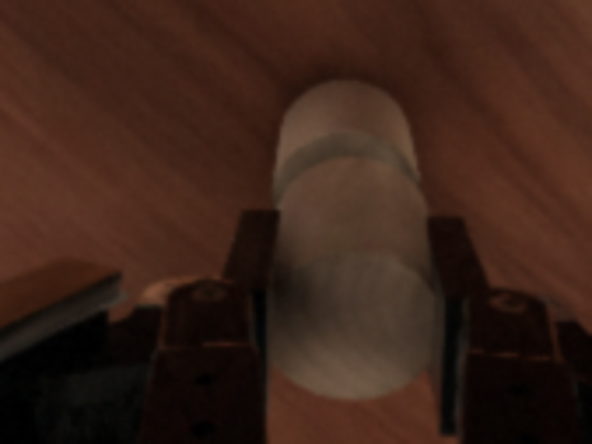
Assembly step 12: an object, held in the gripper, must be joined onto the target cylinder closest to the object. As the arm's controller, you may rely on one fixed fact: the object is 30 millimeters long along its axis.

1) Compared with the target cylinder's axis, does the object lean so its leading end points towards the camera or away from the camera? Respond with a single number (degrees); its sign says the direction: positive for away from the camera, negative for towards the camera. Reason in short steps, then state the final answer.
If it were straight, the object would be seen about 29° from end-on
It's seen about 32° from end-on
Its rear end leans 32 - 29 = 3° away from the camera, so its leading end points towards the camera
Answer: -3
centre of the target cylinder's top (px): (346, 201)
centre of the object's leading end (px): (352, 223)
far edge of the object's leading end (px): (355, 287)
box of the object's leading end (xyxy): [277, 156, 429, 286]
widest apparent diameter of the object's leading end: 153 px
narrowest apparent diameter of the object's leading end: 130 px
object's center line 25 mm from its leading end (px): (353, 307)
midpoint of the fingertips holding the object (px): (350, 263)
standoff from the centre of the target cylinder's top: 4.3 mm
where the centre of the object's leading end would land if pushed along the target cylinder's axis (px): (352, 212)
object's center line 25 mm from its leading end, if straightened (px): (355, 299)
